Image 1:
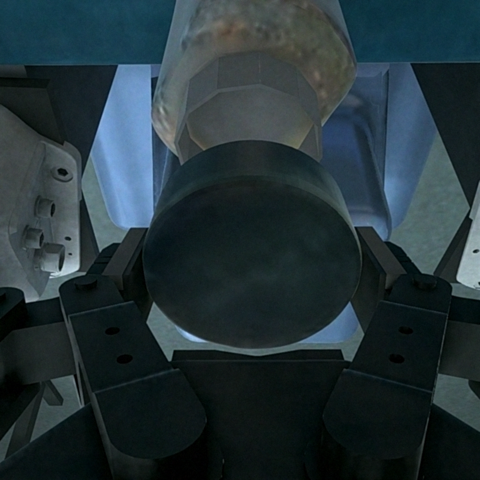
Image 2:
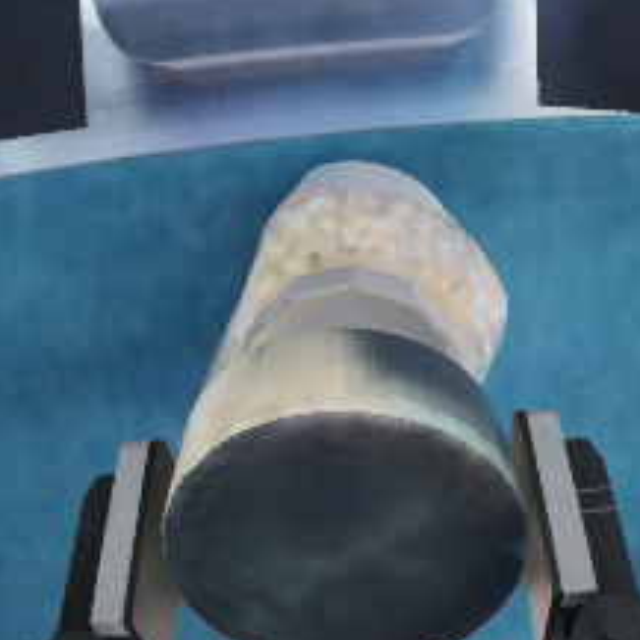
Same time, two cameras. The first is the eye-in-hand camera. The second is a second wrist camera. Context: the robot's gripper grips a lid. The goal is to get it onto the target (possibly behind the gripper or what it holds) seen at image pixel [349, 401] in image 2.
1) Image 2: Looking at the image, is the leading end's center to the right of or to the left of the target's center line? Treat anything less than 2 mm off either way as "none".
none
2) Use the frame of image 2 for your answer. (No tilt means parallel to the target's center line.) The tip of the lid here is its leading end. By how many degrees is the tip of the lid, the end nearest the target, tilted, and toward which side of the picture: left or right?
1.6° to the left
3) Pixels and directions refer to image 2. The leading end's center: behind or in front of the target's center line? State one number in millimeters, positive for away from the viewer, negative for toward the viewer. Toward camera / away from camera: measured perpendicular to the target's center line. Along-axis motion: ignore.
-0.5
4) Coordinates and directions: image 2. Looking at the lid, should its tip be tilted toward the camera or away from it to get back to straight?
away
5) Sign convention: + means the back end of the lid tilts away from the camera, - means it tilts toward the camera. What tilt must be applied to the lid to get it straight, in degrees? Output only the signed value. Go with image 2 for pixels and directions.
-14.3
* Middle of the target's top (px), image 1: (249, 149)
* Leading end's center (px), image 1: (251, 228)
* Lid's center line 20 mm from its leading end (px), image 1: (251, 267)
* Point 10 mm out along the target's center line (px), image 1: (249, 167)
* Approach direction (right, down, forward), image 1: [0.01, -0.76, 0.65]
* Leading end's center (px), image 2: (344, 469)
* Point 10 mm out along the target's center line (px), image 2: (348, 417)
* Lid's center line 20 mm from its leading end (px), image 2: (345, 544)
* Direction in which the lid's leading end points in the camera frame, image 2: [-0.03, -0.54, 0.84]
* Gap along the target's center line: 38.4 mm
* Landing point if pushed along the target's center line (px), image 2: (347, 399)
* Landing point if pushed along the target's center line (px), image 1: (250, 151)
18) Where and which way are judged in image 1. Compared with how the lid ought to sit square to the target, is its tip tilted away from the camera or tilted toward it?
Away from the camera
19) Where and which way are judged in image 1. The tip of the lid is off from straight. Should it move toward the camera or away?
toward
